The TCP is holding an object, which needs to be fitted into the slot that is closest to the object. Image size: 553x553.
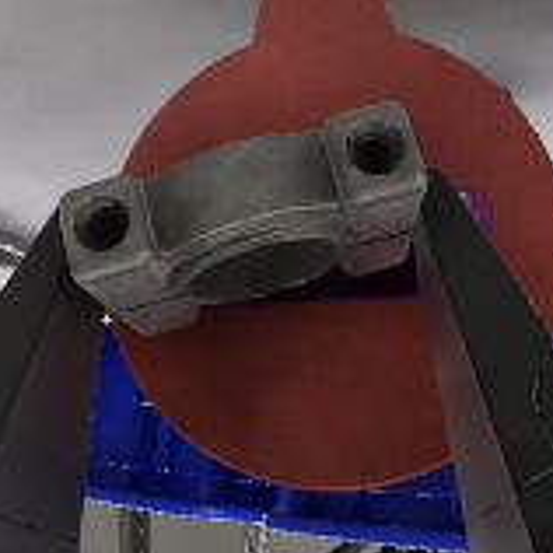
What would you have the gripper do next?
Swing the object's rear end 5.7° left and 6.1° down in the image, pivoting on its leading end. Twist it 14.9° clockwise, as seen from its rear end. Move the object 1.14 cm right and 0.37 cm up in the image. Then guide it straight in.

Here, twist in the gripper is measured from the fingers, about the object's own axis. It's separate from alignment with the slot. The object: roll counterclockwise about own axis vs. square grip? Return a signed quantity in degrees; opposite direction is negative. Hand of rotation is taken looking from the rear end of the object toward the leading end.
+12.8

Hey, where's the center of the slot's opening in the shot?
[330, 245]

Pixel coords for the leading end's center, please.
[263, 266]

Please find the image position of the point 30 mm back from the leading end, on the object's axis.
[244, 208]

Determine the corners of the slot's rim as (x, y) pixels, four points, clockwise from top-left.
[185, 203], [476, 187], [482, 292], [185, 304]

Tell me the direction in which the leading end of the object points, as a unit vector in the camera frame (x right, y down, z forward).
[0.08, 0.22, 0.97]

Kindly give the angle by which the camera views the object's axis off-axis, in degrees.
16.5°

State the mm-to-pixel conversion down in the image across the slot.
5.6

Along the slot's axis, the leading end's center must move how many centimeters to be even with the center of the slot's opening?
Can't tell exactly when looking along the axis: about 0.00 to 0.50 cm. A look from the side would settle it.

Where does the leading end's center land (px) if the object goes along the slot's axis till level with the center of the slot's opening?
[266, 268]

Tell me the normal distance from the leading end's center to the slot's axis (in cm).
1.20 cm
